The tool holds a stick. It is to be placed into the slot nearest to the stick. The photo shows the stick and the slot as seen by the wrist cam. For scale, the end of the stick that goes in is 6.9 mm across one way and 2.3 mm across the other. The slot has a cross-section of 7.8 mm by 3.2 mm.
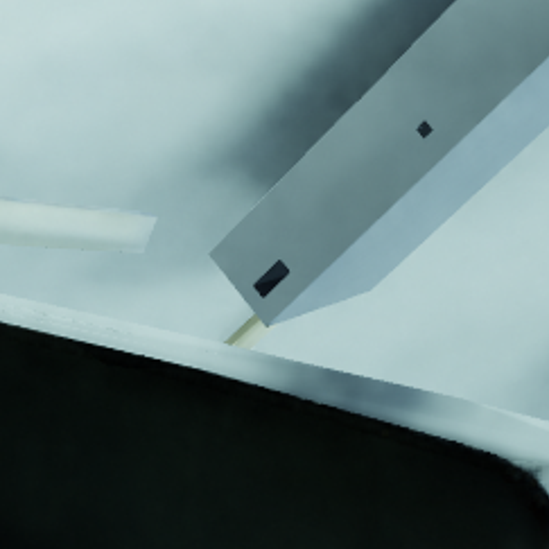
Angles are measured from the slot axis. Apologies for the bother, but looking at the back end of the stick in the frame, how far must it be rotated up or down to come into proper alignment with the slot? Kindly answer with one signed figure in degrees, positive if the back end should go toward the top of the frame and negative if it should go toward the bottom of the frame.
-8.5°
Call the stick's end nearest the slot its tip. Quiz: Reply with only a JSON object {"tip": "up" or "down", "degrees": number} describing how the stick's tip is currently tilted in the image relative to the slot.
{"tip": "down", "degrees": 8.5}
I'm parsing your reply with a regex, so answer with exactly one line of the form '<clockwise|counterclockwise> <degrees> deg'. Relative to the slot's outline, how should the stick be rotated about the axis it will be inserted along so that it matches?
clockwise 26.1 deg
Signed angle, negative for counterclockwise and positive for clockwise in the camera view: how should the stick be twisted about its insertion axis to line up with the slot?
26.1°
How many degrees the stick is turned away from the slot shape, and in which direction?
26.1° counterclockwise
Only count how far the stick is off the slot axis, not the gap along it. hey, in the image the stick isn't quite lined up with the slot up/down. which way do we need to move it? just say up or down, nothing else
down
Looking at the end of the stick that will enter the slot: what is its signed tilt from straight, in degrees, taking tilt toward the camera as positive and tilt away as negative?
-7.6°
